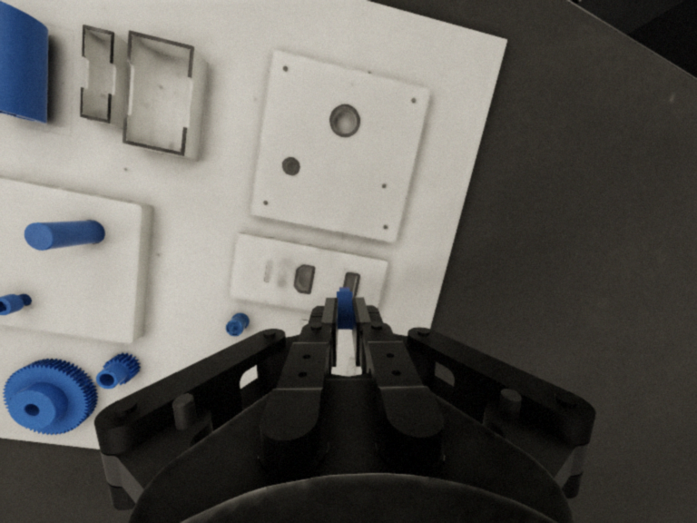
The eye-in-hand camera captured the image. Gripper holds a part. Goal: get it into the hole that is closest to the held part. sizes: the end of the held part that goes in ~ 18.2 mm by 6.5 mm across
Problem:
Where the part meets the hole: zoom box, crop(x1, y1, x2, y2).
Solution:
crop(300, 260, 400, 360)
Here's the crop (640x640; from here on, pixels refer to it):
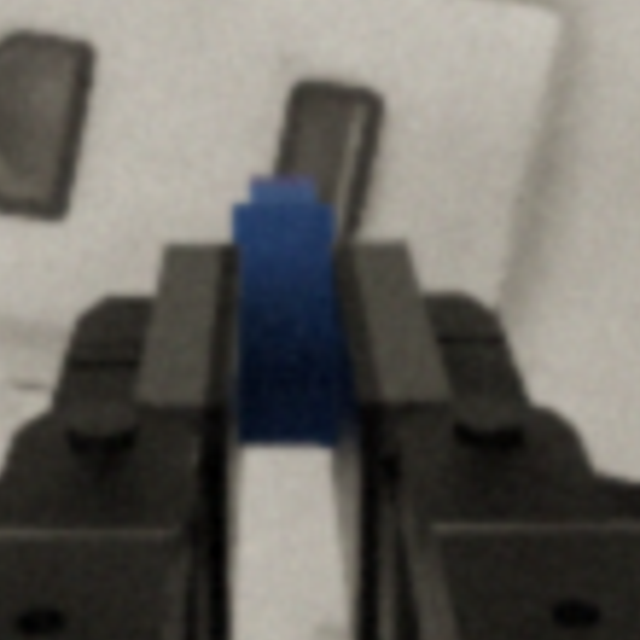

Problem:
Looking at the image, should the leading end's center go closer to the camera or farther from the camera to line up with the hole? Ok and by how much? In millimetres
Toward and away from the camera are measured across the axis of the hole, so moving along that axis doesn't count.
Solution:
farther, 4 mm

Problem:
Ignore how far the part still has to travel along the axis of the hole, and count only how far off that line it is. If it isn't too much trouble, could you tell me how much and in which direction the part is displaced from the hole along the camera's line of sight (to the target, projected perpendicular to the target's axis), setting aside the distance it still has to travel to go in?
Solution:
4 mm toward the camera

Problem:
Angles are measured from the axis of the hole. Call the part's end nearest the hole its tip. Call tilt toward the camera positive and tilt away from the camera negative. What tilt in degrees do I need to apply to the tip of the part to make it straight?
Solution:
-7°

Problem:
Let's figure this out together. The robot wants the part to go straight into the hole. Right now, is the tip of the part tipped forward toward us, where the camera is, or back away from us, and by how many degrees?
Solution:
Forward toward us, 7 degrees.

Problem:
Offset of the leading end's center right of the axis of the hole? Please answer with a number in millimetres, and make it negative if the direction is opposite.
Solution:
-6

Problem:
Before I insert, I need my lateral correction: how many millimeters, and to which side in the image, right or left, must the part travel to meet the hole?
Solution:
6 mm, right

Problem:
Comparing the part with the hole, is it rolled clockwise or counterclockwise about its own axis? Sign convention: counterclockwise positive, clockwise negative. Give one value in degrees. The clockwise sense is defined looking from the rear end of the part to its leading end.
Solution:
11

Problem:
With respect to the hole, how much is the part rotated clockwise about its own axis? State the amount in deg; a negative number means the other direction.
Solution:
-11
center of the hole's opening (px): [321, 177]
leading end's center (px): [281, 259]
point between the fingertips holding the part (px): [288, 375]
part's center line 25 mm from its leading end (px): [286, 387]
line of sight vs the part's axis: 26 deg
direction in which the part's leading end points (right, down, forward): [-0.03, -0.31, 0.95]
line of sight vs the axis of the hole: 16 deg

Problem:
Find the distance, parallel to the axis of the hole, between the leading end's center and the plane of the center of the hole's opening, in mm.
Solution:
Can't tell exactly at this size: probably 24 to 46 mm. A closer look would settle it.
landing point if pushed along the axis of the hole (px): [267, 152]
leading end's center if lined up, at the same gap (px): [347, 288]
